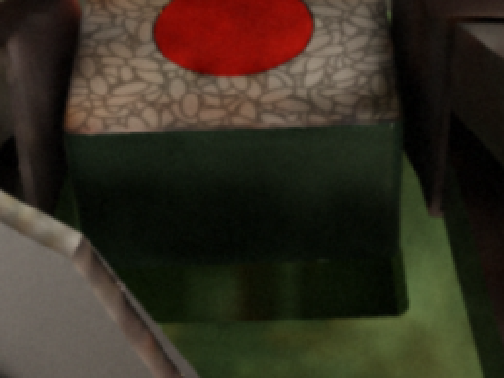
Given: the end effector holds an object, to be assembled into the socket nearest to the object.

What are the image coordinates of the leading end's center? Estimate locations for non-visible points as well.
[241, 159]
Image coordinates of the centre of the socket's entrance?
[242, 196]
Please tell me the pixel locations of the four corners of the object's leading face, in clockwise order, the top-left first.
[107, 74], [374, 64], [401, 261], [81, 272]
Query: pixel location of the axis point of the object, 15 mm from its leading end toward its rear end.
[235, 63]
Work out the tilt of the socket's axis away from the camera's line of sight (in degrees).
42.5
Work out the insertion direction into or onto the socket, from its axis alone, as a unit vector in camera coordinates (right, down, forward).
[0.03, 0.79, 0.61]
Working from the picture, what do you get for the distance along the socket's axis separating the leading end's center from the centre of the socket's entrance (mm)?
2.0
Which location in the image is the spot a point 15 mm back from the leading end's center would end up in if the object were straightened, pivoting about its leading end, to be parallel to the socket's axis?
[236, 69]
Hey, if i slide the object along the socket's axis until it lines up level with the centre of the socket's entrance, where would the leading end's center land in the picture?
[242, 170]
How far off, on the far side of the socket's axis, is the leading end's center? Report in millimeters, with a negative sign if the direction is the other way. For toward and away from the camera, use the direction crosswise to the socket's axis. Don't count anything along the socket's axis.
4.3
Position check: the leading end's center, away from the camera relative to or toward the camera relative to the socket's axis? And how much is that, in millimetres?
4.3 mm away
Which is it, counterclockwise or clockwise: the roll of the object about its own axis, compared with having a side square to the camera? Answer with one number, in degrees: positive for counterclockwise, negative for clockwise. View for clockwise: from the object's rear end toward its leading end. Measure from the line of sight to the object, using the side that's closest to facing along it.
-2.2
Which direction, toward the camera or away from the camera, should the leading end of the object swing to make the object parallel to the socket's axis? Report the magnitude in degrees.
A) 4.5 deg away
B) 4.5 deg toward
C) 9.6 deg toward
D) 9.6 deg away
A
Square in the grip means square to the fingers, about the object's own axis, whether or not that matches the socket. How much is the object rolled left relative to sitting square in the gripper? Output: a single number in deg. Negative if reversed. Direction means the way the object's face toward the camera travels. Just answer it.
0.8
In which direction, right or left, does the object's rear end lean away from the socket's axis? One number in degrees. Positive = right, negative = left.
-0.1
